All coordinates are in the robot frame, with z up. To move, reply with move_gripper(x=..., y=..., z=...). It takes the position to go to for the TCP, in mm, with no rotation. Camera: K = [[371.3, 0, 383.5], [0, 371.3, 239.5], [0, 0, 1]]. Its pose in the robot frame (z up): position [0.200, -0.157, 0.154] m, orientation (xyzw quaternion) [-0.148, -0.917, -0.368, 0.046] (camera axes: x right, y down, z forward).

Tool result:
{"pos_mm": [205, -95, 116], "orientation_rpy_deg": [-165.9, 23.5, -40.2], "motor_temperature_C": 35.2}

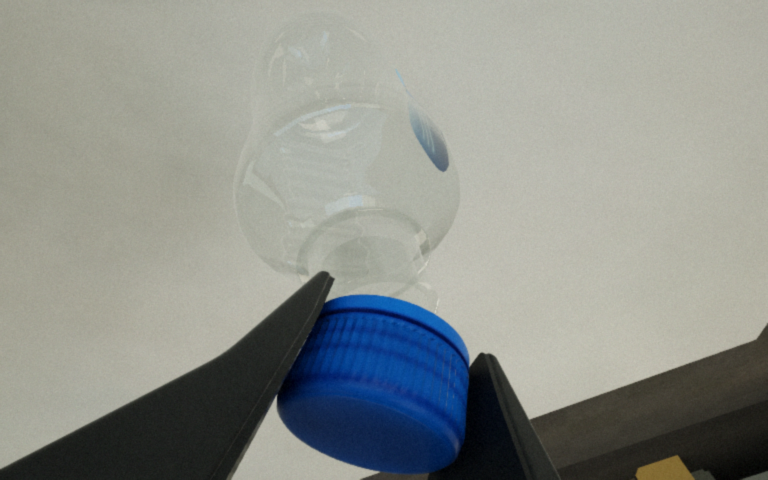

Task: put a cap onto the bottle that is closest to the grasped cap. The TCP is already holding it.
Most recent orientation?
[-165.9, 23.5, -40.2]
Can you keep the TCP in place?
move_gripper(x=205, y=-95, z=116)
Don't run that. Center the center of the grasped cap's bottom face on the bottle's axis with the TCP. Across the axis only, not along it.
move_gripper(x=205, y=-95, z=116)
